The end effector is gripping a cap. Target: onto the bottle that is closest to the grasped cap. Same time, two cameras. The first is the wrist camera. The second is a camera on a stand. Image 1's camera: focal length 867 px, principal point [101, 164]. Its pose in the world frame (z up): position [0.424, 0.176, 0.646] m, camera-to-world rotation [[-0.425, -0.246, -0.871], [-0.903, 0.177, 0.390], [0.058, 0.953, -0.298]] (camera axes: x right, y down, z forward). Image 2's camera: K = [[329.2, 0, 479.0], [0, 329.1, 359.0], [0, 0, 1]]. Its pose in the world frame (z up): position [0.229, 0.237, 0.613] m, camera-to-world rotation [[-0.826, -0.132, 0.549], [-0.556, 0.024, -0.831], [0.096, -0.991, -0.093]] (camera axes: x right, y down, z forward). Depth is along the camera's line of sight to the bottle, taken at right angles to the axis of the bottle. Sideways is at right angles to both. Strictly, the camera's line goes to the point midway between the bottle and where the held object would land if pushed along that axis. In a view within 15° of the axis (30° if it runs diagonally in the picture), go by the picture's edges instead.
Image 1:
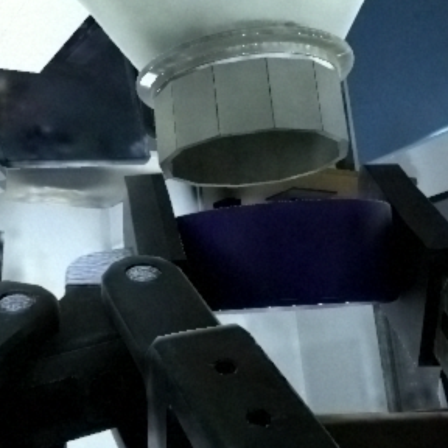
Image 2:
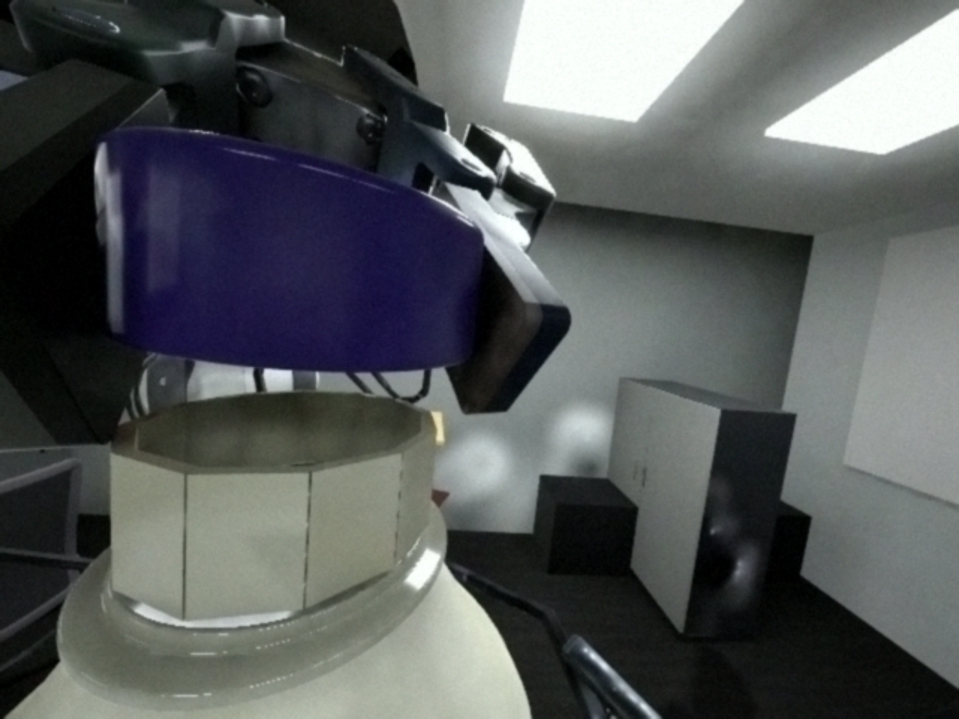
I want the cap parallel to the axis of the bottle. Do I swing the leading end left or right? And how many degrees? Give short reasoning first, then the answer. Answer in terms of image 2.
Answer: Leading end at [326, 336]
10 mm back along its center line: [330, 261]
If it were straight, that would be at [330, 262]
The difference has a component of 0.0 px right
At about 8.37 px/mm, that's 0.0 / 8.37 = 0.0 mm
Its rear end leans asin(0.0 / 10) = 0° that way
So: 0 deg
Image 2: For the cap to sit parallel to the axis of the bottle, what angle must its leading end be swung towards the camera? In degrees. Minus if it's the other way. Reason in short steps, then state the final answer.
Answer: Leading end at [326, 336]
10 mm back along its center line: [330, 261]
If it were straight, that would be at [330, 262]
The difference has a component of 1.2 px closer to the camera
At about 1.07 px/mm, that's 1.2 / 1.07 = 1.1 mm
Its rear end leans asin(1.1 / 10) = 6° that way, so its leading end points farther from the camera
So: 6
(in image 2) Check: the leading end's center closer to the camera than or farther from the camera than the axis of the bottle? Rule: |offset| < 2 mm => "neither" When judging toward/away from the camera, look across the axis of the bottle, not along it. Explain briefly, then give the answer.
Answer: Image 2: leading end at [326, 336], bottle at [306, 416]
Image 1: leading end at [272, 214], bottle at [253, 160]
Let g be the gap along the axis, d the offset away from image 2's camera, and s the offset to the right in image 2
s ≈ 1.9 mm
In image 2 it looks 10.7 mm out along the axis: 0.96 g + 0.28 d - 0.01 s = 10.7
In image 1 it looks 10.1 mm out along the axis: 0.96 g - 0.28 d + 0.08 s = 10.1
Solving: g = 10.8 mm, d = 1.4 mm
So: neither
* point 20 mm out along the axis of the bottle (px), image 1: [266, 266]
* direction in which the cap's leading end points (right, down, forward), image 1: [-0.05, -0.98, 0.19]
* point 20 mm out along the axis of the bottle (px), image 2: [313, 264]
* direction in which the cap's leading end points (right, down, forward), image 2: [-0.14, 0.97, 0.19]
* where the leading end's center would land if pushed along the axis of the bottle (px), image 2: [322, 413]
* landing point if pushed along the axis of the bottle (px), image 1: [265, 158]
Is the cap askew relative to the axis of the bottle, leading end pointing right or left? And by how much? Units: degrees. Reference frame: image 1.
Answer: right, 2 deg
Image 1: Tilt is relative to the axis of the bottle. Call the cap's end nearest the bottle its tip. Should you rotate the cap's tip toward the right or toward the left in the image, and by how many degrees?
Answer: Toward the left, 2°
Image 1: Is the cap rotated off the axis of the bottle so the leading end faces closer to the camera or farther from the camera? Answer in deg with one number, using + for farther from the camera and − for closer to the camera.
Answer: -6
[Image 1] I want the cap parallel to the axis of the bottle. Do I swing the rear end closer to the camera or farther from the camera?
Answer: closer
